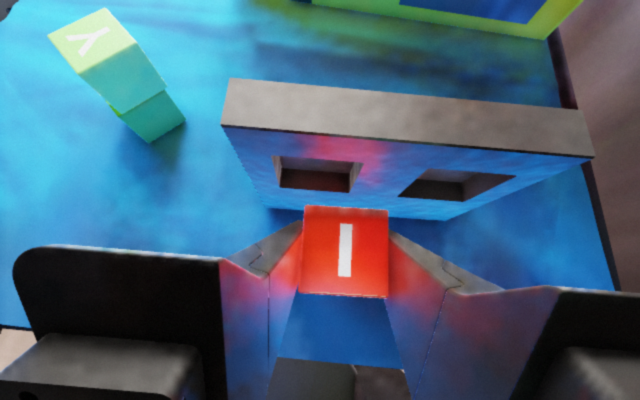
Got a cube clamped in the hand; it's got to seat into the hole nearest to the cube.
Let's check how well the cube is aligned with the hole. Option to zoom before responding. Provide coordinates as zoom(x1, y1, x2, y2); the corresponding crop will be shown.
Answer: zoom(160, 70, 480, 390)
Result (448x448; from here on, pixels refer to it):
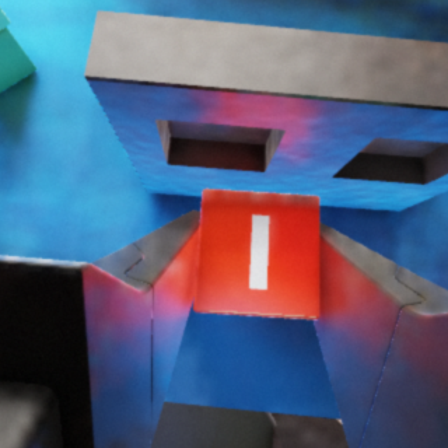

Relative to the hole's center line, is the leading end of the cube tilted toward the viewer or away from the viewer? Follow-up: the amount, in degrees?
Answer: toward, 4°

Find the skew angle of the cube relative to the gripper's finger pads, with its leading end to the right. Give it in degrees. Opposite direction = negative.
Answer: -1

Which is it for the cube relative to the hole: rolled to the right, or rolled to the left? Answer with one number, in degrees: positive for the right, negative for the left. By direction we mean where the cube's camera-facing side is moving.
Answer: -2

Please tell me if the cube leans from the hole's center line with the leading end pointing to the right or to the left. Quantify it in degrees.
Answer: 0°

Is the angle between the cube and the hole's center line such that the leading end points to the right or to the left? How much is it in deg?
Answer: 0°

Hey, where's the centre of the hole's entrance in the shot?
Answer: (218, 149)

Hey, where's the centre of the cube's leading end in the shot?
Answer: (255, 201)

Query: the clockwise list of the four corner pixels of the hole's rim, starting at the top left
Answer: (154, 119), (286, 129), (264, 172), (167, 164)

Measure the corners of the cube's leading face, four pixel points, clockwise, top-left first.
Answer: (202, 187), (320, 195), (295, 212), (206, 206)

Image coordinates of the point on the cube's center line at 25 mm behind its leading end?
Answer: (251, 290)

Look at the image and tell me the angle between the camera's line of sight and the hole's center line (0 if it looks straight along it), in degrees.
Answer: 67°

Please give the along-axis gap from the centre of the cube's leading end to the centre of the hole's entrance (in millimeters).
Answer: 15.5 mm

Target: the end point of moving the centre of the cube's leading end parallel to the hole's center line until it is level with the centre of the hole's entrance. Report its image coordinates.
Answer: (257, 152)
